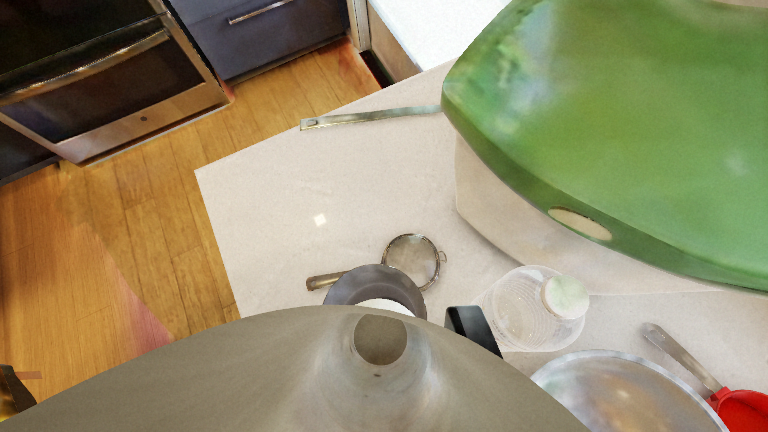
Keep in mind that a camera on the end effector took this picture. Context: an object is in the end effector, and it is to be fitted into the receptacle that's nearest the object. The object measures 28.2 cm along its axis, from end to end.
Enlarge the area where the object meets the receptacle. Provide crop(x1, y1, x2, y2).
crop(240, 172, 500, 432)
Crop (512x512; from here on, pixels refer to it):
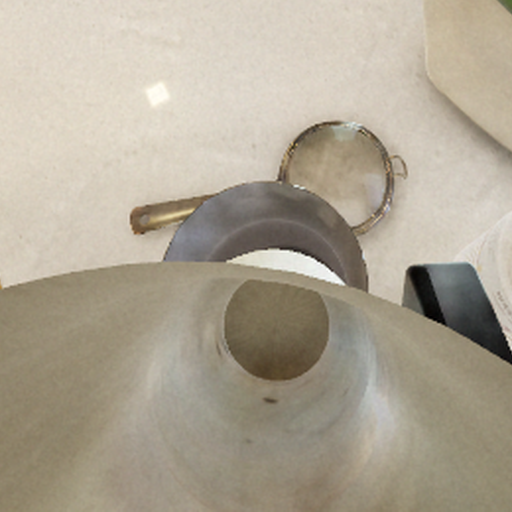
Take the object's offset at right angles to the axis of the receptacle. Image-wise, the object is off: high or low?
Low
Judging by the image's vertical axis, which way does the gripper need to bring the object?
Up
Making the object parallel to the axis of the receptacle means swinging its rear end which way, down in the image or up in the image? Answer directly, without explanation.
Up
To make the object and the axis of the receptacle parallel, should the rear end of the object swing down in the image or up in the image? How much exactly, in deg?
5.8° up
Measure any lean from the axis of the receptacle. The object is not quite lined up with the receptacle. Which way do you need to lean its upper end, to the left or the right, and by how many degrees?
To the left, 3.3°
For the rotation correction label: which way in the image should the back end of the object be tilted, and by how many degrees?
Left, 3.3°
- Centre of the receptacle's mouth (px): [262, 286]
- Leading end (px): [278, 317]
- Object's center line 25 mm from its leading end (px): [278, 321]
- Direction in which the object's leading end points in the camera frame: [-0.01, 0.28, 0.96]
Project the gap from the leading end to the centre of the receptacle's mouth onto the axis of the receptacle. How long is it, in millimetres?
Hard to tell when looking along the axis: roughly 0 to 21 mm. A look from the side would settle it.
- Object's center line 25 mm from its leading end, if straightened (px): [273, 313]
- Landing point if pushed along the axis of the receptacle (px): [279, 318]
